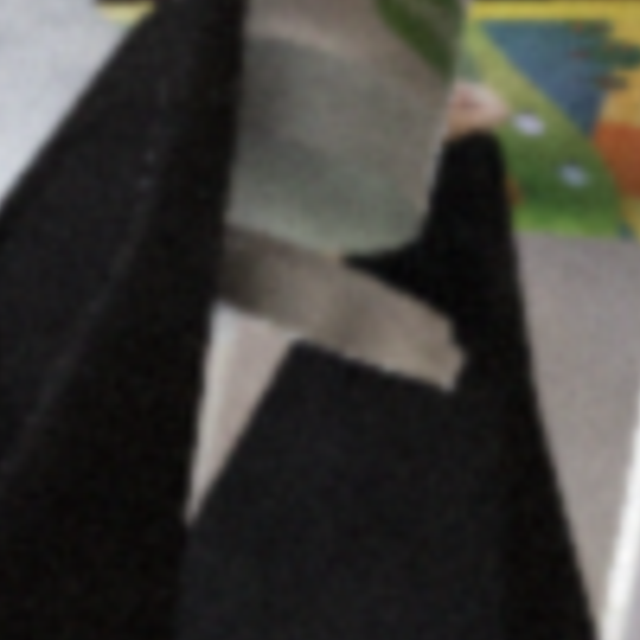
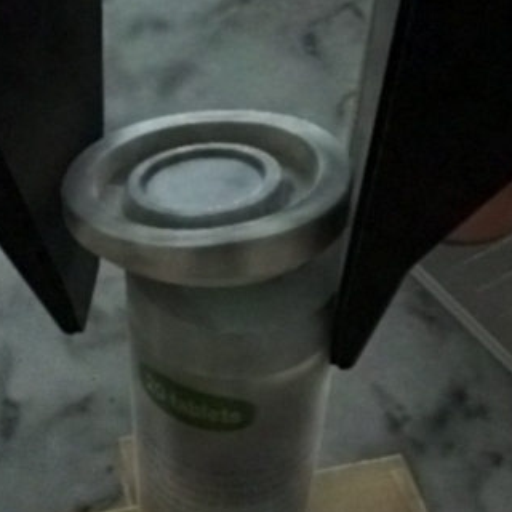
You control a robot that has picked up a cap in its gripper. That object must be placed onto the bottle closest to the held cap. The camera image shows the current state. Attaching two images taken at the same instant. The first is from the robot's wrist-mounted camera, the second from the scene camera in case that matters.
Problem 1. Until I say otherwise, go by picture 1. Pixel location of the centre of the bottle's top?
(271, 195)
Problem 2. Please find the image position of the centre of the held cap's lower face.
(292, 261)
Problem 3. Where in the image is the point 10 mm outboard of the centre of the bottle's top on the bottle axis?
(244, 297)
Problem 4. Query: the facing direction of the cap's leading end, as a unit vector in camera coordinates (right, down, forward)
[0.35, -0.89, 0.29]
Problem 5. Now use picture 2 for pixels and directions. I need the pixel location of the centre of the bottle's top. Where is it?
(235, 245)
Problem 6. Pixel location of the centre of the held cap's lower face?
(206, 218)
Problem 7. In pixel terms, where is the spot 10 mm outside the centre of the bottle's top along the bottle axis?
(238, 187)
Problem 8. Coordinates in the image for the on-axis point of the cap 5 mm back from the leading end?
(206, 183)
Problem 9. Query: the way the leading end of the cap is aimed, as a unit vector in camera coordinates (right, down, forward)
[0.06, 0.80, 0.60]
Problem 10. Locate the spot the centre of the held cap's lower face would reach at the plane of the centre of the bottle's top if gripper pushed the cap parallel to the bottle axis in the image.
(205, 246)
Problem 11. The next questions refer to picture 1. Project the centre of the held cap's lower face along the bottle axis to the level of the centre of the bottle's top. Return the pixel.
(305, 211)
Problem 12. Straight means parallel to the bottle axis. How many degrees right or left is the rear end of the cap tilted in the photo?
5.8° left.
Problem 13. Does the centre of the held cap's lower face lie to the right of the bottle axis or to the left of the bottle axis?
Right
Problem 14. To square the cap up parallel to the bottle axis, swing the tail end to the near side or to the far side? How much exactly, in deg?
Near side, 11.2°
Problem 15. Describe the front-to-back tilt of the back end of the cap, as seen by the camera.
Leaning away from the camera
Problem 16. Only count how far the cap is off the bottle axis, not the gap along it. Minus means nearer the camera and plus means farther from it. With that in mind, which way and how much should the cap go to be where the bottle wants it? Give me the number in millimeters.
-2 mm
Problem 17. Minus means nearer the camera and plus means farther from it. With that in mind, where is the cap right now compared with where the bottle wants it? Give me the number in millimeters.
+2 mm
